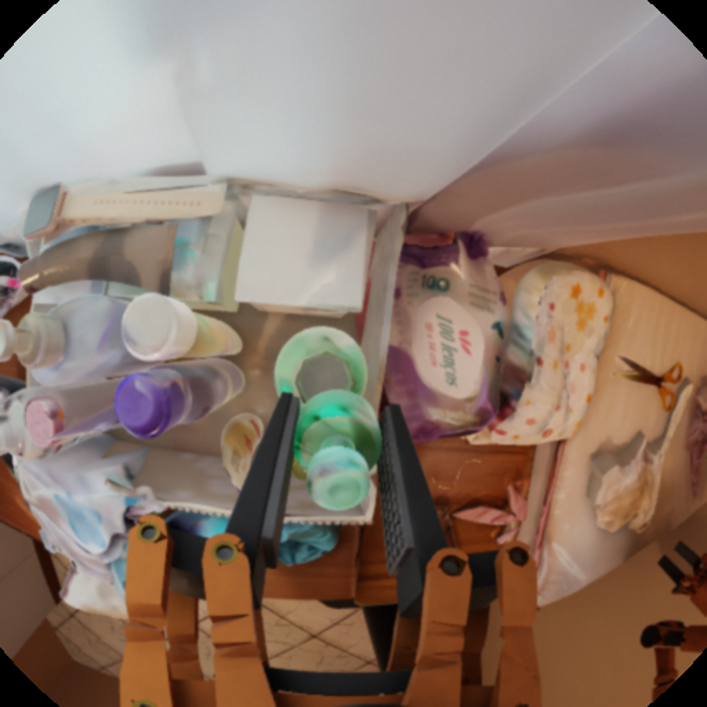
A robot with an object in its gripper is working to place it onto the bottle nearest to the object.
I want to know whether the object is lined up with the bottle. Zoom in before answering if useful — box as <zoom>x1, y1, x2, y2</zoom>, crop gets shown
<zoom>190, 300, 430, 540</zoom>
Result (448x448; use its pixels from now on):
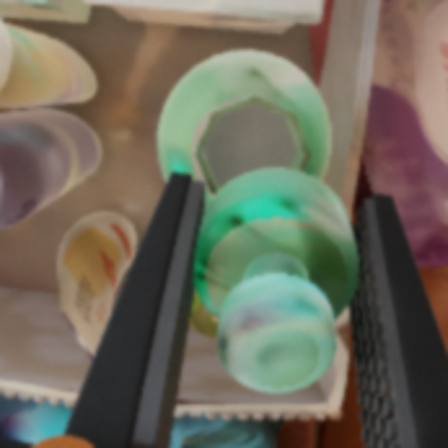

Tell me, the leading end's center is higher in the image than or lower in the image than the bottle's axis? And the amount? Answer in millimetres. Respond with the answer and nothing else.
17.0 mm lower

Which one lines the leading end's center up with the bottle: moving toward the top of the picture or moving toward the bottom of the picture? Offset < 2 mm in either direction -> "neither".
up

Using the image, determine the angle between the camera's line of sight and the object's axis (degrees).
28

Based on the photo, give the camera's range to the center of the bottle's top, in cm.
14.4 cm

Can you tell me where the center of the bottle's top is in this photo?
x=253, y=154

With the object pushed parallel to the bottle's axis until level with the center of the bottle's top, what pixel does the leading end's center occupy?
x=269, y=222

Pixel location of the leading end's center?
x=275, y=237

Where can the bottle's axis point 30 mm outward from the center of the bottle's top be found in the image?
x=264, y=171

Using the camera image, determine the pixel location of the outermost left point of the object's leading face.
x=200, y=234

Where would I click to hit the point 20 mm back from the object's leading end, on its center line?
x=276, y=285

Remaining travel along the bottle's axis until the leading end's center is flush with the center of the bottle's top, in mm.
Hard to tell when looking along the axis: roughly 13 to 28 mm. A look from the side would settle it.

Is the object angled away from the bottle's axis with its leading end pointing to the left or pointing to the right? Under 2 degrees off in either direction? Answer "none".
right

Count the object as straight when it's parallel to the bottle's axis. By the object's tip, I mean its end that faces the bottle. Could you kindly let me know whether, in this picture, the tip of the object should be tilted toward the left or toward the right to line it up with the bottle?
The tip should be tilted toward the left.

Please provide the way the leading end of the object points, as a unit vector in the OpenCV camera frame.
[-0.05, -0.25, 0.97]

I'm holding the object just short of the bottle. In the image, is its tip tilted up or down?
Up

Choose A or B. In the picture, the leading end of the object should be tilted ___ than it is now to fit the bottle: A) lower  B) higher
A
